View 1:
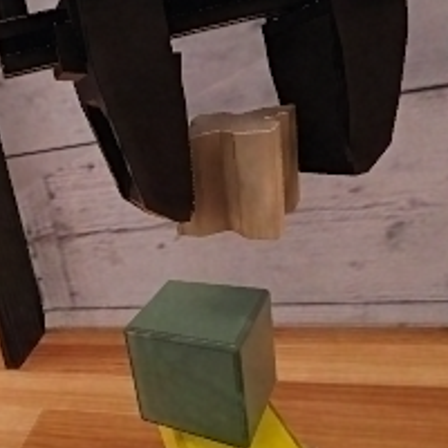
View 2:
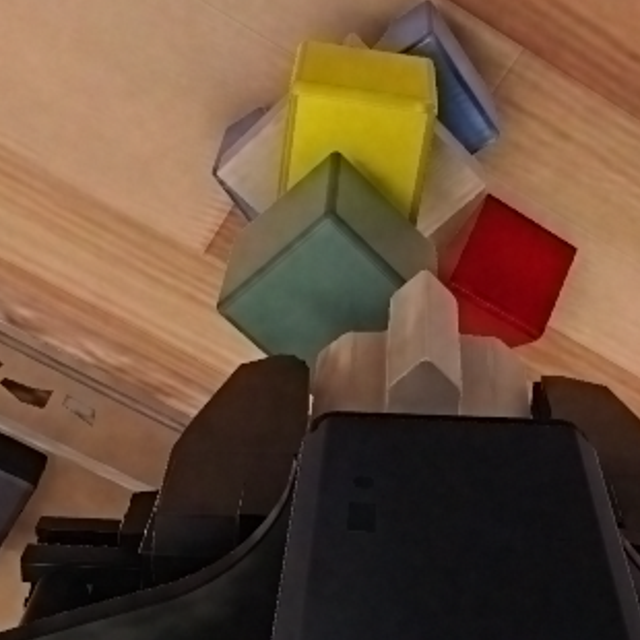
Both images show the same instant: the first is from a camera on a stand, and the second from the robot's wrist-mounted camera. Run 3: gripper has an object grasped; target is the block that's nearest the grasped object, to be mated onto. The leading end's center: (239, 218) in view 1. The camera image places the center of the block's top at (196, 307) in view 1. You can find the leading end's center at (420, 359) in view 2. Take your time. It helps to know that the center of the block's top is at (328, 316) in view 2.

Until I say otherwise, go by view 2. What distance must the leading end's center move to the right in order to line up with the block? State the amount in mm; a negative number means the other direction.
-15.9
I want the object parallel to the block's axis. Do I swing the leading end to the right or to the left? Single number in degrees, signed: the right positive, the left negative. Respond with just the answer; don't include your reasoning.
-1
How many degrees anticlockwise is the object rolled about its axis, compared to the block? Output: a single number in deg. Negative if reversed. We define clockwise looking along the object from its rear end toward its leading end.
0
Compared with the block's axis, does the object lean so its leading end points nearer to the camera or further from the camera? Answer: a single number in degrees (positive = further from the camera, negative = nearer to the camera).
-2
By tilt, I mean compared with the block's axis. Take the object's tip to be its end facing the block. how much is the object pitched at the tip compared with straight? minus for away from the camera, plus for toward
+2°
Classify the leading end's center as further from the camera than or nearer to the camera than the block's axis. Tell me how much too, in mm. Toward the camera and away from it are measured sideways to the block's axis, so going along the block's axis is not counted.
3.7 mm nearer
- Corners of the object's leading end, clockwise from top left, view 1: (208, 200), (300, 200), (279, 241), (175, 236)
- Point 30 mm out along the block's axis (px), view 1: (180, 197)
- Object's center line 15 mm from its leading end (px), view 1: (233, 161)
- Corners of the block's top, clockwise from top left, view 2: (211, 311), (328, 210), (444, 322), (327, 413)
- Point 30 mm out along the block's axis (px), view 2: (318, 411)
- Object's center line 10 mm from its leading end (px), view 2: (420, 395)
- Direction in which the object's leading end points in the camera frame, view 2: [0.03, -0.51, 0.86]
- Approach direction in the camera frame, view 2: [0.02, -0.47, 0.88]
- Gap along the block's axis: 19.3 mm
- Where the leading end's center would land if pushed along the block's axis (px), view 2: (418, 301)
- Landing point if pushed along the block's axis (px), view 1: (246, 285)
